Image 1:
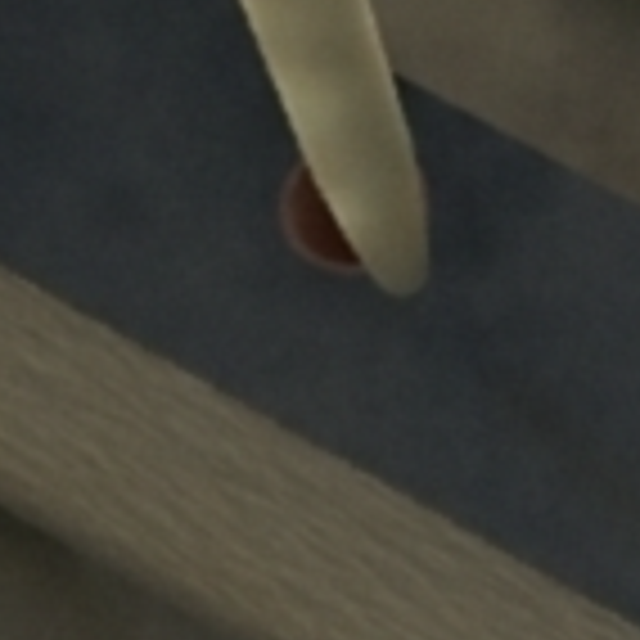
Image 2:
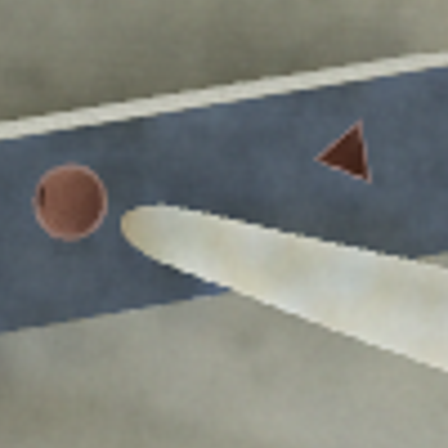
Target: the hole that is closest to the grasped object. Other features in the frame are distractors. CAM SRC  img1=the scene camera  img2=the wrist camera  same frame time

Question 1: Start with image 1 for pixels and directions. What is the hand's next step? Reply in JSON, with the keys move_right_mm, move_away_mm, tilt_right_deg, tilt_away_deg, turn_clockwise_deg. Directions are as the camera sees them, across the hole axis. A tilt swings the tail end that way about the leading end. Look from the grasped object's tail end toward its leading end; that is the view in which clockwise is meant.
{"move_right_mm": -1.5, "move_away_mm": 6.1, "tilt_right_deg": 2, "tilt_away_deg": -1, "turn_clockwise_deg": 0}
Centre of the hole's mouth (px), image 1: (353, 204)
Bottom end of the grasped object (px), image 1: (404, 277)
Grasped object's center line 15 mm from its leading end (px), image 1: (363, 161)
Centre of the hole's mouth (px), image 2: (70, 202)
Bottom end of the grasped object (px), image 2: (132, 223)
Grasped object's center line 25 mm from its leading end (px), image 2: (178, 236)
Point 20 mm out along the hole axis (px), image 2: (108, 208)
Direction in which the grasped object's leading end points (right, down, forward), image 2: [-0.19, 0.11, 0.97]
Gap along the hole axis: 3.0 mm
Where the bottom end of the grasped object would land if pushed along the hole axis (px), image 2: (126, 222)
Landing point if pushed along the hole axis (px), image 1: (410, 299)

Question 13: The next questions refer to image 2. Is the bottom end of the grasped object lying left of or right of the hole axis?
Right

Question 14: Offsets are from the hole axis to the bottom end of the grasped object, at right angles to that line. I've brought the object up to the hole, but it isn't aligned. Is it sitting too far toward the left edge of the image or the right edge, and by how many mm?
The right edge, 5.9 mm
